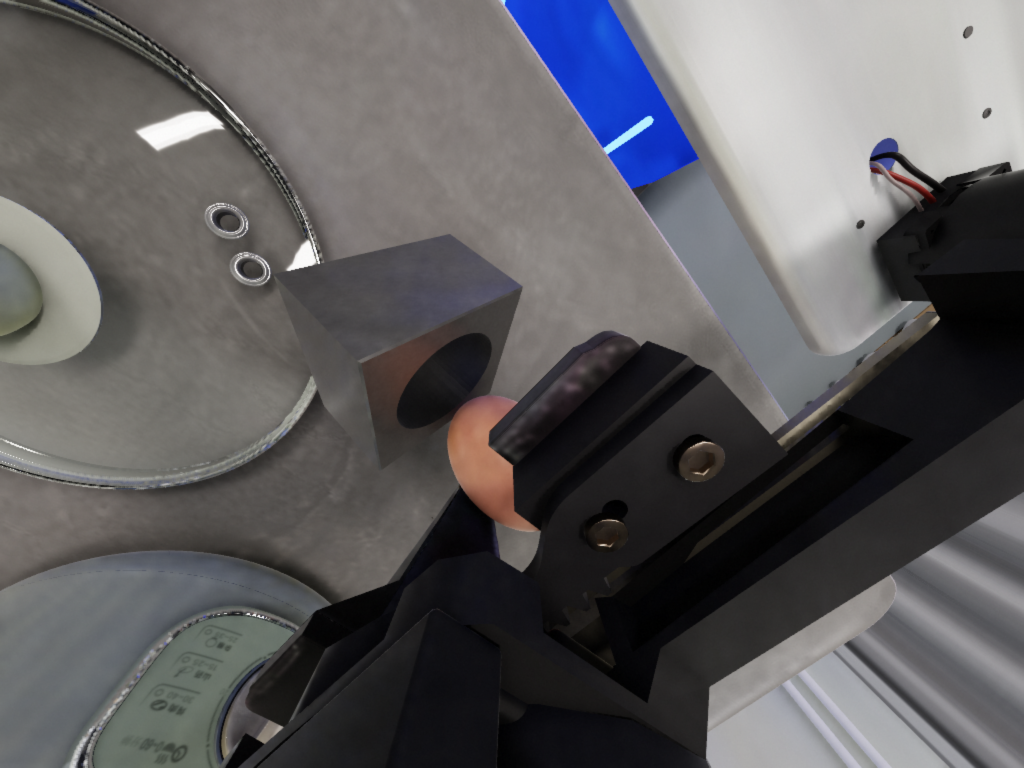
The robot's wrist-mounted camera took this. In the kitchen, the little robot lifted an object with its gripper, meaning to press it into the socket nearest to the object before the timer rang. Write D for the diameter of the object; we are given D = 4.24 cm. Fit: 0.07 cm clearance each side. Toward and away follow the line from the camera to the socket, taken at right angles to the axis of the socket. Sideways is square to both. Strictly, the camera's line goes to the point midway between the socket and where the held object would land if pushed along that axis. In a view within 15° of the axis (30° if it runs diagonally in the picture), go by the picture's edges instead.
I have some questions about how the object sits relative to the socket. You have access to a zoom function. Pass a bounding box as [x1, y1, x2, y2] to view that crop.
[350, 260, 560, 470]
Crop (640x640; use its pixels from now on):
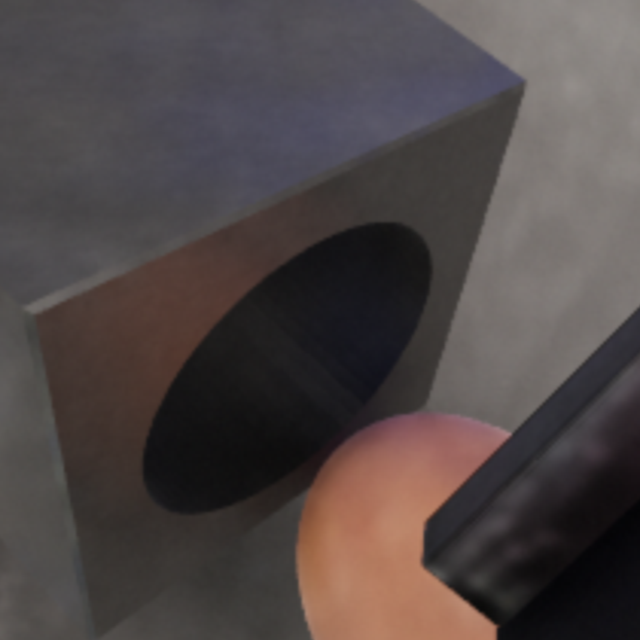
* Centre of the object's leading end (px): [354, 446]

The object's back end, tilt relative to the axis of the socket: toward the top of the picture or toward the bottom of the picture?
Down

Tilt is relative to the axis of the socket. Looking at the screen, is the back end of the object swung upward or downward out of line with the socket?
downward
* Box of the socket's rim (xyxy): [142, 222, 431, 514]
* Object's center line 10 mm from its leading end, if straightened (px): [401, 491]
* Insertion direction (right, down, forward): [-0.73, -0.62, 0.28]
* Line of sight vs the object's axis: 66.0°
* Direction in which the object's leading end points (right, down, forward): [-0.62, -0.69, 0.37]
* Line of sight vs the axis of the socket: 64.7°
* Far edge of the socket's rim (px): [349, 421]
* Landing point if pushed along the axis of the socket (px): [350, 442]
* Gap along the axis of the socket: 1.0 mm

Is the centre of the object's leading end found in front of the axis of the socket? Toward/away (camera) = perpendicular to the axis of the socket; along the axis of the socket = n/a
No

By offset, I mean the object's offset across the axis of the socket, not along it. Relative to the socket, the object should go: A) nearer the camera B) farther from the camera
A
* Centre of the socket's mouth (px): [302, 374]

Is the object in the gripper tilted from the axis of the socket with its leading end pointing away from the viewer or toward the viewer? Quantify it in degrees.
4.3° away
